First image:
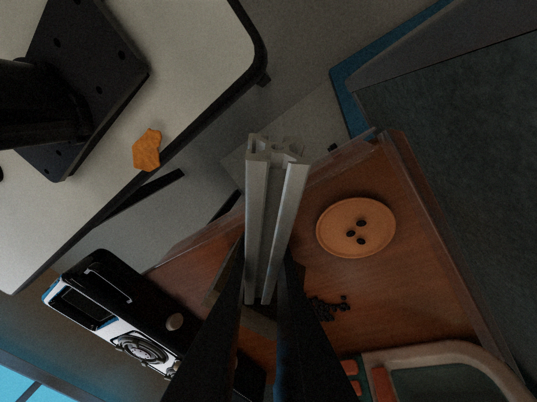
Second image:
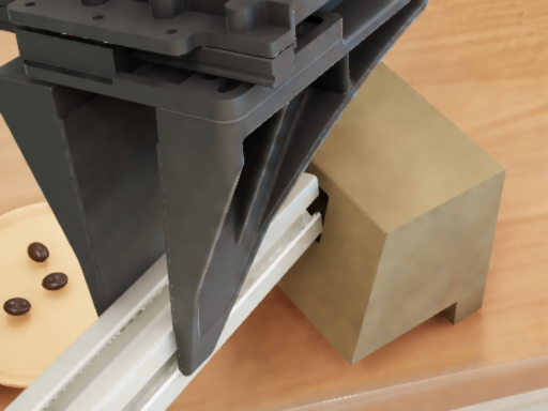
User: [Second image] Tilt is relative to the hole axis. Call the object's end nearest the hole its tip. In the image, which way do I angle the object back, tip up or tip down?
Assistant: Tip down

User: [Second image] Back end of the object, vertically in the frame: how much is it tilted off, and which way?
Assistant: 15.0°, down

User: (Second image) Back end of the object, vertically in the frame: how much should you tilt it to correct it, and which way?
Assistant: 15.0°, up

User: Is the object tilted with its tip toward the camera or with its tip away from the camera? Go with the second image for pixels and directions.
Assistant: It's tilted 15.2° with its tip away from the camera.

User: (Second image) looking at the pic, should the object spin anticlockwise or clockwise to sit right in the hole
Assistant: clockwise

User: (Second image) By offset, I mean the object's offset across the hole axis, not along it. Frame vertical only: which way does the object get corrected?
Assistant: Toward the bottom

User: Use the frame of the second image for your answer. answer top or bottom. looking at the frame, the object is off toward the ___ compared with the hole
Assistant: top

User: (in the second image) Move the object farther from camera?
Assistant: Yes
